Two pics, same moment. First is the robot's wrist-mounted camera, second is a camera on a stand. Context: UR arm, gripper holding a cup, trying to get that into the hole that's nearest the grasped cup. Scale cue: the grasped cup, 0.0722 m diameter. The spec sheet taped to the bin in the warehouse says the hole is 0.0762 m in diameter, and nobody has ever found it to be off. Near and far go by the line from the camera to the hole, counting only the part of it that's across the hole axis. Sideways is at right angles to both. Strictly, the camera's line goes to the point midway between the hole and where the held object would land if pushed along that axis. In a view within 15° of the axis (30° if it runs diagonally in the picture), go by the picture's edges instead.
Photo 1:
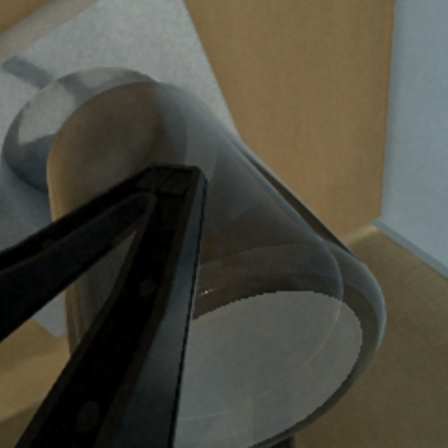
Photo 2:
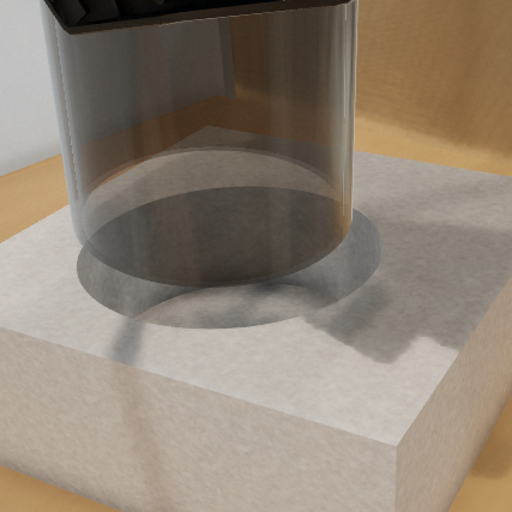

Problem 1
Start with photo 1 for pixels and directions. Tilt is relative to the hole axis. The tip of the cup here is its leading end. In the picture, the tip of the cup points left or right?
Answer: right

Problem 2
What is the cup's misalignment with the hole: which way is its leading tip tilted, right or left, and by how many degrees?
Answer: Right, 5.4 degrees

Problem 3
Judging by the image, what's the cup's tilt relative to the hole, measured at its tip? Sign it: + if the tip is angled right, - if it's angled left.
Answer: 5.4°

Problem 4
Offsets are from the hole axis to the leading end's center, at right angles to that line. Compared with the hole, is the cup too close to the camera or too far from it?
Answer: Too far

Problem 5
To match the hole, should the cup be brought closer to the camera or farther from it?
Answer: Closer

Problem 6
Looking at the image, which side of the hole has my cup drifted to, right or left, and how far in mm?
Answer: Right, 11.3 mm

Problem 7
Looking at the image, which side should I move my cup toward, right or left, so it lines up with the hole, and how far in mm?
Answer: Left, 11.3 mm

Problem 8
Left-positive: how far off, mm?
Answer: -11.3 mm
